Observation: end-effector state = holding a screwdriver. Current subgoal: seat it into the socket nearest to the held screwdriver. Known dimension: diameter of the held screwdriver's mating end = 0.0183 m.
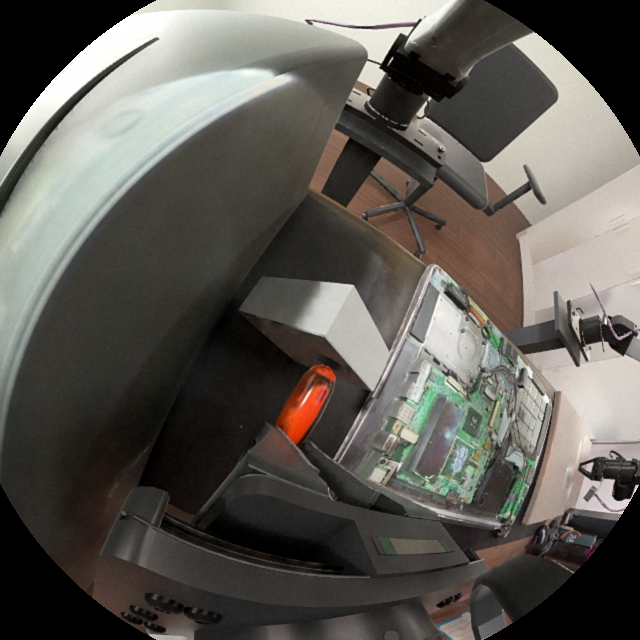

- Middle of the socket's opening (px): (329, 363)
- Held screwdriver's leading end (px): (327, 367)
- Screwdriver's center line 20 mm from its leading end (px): (308, 400)
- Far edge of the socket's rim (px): (327, 366)
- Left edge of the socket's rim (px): (312, 353)
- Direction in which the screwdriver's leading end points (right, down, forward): [0.48, -0.81, 0.33]
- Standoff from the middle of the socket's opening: 0.0023 m
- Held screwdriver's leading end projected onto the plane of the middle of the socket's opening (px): (329, 363)
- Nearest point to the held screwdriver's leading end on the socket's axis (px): (327, 366)

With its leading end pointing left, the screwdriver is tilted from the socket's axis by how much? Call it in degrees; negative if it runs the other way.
0

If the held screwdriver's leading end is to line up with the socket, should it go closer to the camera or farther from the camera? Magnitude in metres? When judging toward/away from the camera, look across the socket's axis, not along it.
Can't tell exactly from this view: probably between 0.0080 m closer and 0.0020 m farther. I'd look again from closer, or from another side.
